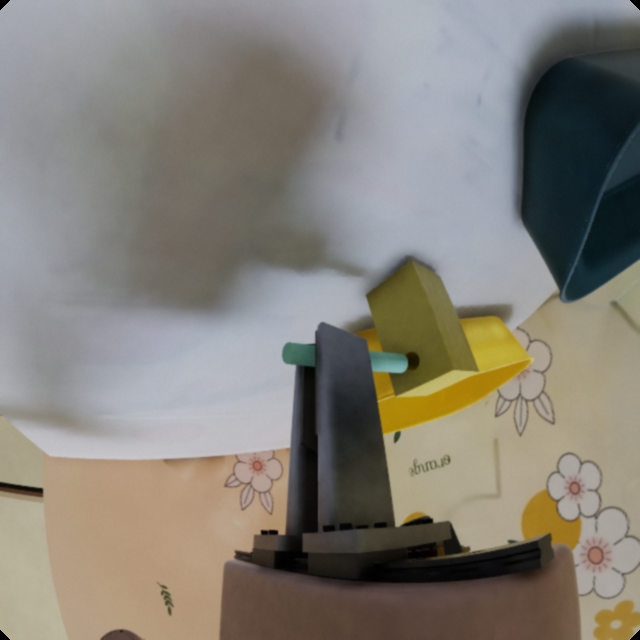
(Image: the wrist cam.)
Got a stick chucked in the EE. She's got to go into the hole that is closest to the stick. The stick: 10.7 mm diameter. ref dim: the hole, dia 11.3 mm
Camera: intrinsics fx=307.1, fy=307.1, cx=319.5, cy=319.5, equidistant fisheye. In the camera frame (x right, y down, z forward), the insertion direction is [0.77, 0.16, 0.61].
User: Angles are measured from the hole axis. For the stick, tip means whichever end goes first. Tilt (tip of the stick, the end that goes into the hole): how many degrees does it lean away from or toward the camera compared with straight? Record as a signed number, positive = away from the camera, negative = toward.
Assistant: -4.0°
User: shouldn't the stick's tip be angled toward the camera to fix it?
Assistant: no
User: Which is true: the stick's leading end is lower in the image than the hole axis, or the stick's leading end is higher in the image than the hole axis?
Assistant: lower
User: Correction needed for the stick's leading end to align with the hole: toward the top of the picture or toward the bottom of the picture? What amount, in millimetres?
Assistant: up, 1.8 mm
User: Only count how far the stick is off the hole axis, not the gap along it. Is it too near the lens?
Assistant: No
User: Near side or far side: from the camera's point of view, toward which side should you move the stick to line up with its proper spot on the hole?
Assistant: Near side
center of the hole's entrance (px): (411, 361)
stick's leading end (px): (401, 363)
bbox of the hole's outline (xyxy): [403, 351, 419, 371]
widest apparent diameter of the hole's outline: 20 px
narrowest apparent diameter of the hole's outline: 16 px
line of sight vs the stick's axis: 40.0°
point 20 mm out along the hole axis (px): (390, 359)
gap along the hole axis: 7.1 mm
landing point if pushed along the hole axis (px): (408, 364)
